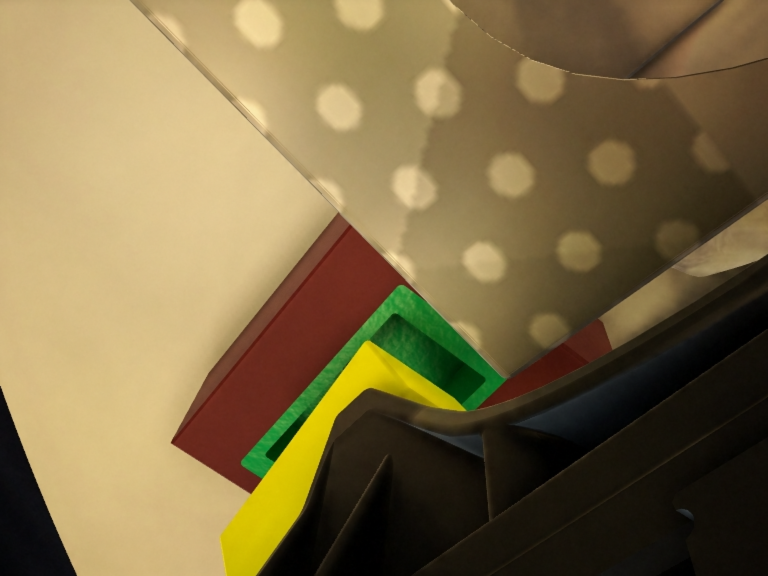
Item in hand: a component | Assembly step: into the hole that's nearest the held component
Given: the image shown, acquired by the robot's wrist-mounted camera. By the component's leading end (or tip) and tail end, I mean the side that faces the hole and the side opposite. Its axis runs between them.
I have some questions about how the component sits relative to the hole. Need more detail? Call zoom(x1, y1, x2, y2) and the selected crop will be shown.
zoom(200, 136, 640, 576)
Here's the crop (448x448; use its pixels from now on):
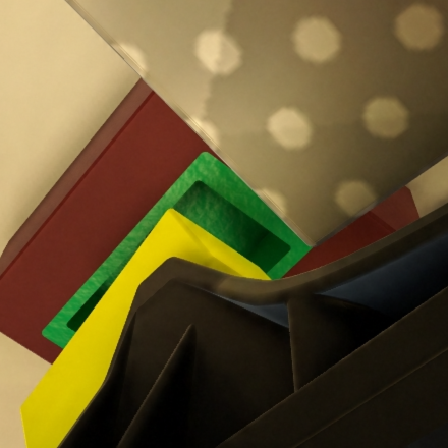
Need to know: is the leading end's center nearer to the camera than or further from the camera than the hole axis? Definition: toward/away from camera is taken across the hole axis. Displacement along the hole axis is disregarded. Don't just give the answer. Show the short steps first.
Leading end at (142, 335), hole at (174, 288)
Gap along the axis ≈ 24.4 mm
Pushed straight in, it lands at (155, 276)
Its miss has a component of 7.5 px nearer to the camera
Scale that way ≈ 3.09 px/mm
Offset = 7.5 / 3.09 = 2.4 mm
=> Nearer
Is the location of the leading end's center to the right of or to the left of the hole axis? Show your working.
Leading end at (142, 335), hole at (174, 288)
Gap along the axis ≈ 24.4 mm
Pushed straight in, it lands at (155, 276)
Its miss has a component of 20.8 px to the left
Scale that way ≈ 3.76 px/mm
Offset = 20.8 / 3.76 = 5.5 mm
=> Left
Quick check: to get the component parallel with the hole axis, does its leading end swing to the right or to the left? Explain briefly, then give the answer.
Leading end at (142, 335)
10 mm back along its center line: (152, 356)
If it were straight, that would be at (136, 364)
The difference has a component of 14.8 px to the right
At about 4.42 px/mm, that's 14.8 / 4.42 = 3.3 mm
Its tail end leans asin(3.3 / 10) = 19° that way, so its leading end points to the left
=> Right
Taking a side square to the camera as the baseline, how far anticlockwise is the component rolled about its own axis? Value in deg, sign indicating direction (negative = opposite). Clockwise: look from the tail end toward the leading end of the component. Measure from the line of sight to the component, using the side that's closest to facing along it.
29
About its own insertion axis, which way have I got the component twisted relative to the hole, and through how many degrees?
Clockwise, through 2 degrees.
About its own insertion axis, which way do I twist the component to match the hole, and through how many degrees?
Counterclockwise, through 2 degrees.
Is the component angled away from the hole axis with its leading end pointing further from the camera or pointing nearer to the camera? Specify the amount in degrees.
15 degrees further
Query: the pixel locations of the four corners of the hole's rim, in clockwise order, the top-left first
(198, 178), (292, 247), (153, 382), (64, 325)
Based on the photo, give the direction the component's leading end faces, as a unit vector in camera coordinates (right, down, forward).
[-0.29, -0.26, 0.92]
